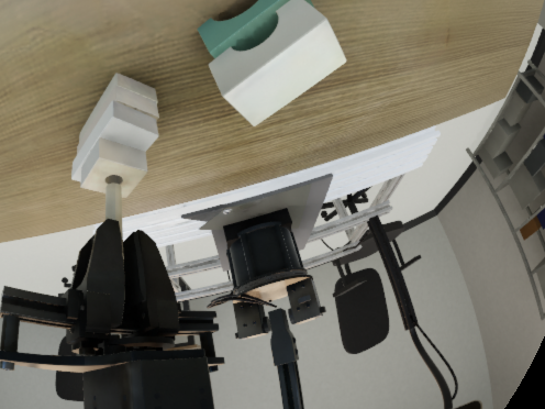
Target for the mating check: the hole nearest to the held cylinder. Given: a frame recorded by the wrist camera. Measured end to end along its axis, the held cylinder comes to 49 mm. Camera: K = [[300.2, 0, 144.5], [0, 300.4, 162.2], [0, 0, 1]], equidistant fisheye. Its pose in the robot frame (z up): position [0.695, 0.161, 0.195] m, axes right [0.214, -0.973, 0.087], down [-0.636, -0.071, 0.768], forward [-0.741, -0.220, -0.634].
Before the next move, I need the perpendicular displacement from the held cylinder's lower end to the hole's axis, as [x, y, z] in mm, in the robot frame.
[1.7, 0.0, 0.0]

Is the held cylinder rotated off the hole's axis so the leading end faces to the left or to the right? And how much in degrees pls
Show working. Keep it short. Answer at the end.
Leading end at [113, 187]
20 mm back along its center line: [113, 217]
If it were straight, that would be at [114, 219]
The difference has a component of 0.8 px to the left
At about 1.91 px/mm, that's 0.8 / 1.91 = 0.4 mm
Its back end leans asin(0.4 / 20) = 1° that way, so its leading end points to the right
So: 1 degree right

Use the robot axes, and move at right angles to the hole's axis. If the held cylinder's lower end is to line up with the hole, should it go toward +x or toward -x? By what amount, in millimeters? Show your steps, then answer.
Move to the right ≈ 0.3 mm, along [0.15, -0.99, 0.00]
Move away from the viewer ≈ -1.7 mm, along [-0.99, -0.15, 0.00]
x: 0.3 × 0.15 + -1.7 × -0.99 = 1.7 mm
So: 1.7 mm +x

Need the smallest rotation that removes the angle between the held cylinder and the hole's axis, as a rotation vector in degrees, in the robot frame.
[2, -4, 0]

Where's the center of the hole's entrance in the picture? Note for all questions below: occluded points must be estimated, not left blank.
[113, 180]

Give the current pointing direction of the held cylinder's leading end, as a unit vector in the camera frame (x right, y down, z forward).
[-0.07, -0.72, 0.69]

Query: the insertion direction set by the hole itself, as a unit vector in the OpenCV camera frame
[-0.09, -0.77, 0.63]

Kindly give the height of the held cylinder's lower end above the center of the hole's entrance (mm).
3.9

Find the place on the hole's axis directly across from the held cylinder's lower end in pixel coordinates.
[114, 186]

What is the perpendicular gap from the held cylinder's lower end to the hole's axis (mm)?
1.7
